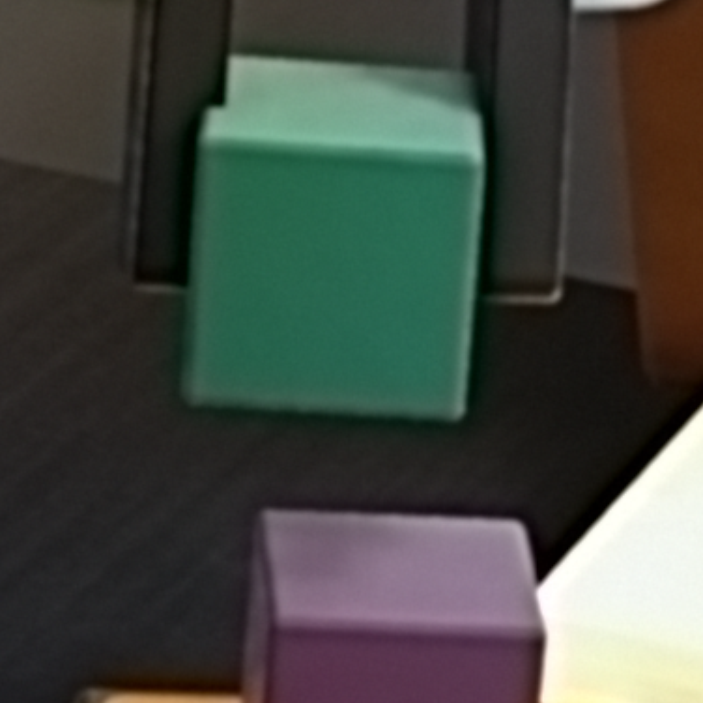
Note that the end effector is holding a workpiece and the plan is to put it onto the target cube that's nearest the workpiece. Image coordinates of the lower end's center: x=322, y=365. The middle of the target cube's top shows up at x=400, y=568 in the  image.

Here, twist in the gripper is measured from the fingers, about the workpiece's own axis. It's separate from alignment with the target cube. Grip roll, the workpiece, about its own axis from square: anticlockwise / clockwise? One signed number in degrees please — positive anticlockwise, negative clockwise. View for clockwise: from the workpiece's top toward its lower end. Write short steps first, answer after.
Across its lower end, its midline runs from x=185, y=356 to x=460, y=374
Square in the fingers, that would run from x=185, y=361 to x=459, y=369
So it's rolled about 5° clockwise
Answer: -5
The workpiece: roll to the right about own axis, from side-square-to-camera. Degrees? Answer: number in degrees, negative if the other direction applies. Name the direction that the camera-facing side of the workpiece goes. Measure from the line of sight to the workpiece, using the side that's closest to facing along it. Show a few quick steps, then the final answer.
Across its lower end, its midline runs from x=185, y=356 to x=460, y=374
Square to the camera, that would run from x=185, y=355 to x=460, y=375
So it's rolled about 1° to the right
Answer: 1
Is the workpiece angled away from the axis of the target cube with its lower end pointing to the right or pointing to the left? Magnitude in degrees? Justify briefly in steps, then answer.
Lower end at x=322, y=365
20 mm back along its center line: x=338, y=158
If it were straight, that would be at x=340, y=160
The difference has a component of 2.1 px to the left
At about 11.08 px/mm, that's 2.1 / 11.08 = 0.2 mm
Its top leans asin(0.2 / 20) = 1° that way, so its lower end points to the right
Answer: right, 1°
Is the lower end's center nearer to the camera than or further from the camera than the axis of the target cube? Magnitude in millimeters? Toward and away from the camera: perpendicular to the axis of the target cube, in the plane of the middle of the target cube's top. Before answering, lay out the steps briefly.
Lower end at x=322, y=365, target cube at x=400, y=568
Gap along the axis ≈ 16.4 mm
Pushed straight on, it lands at x=309, y=529
Its miss has a component of 31.3 px further from the camera
Scale that way ≈ 4.36 px/mm
Offset = 31.3 / 4.36 = 7.2 mm
Answer: further, 7.2 mm
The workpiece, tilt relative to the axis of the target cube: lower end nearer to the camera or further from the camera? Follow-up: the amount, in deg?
nearer, 1°
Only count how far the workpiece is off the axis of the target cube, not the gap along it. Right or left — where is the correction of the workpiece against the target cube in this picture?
Right
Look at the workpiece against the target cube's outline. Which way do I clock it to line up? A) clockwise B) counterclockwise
B
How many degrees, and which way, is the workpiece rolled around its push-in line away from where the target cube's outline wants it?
4° clockwise.
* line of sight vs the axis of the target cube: 66°
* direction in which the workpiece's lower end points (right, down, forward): [-0.08, 0.94, 0.32]
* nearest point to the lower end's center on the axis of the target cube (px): x=415, y=402
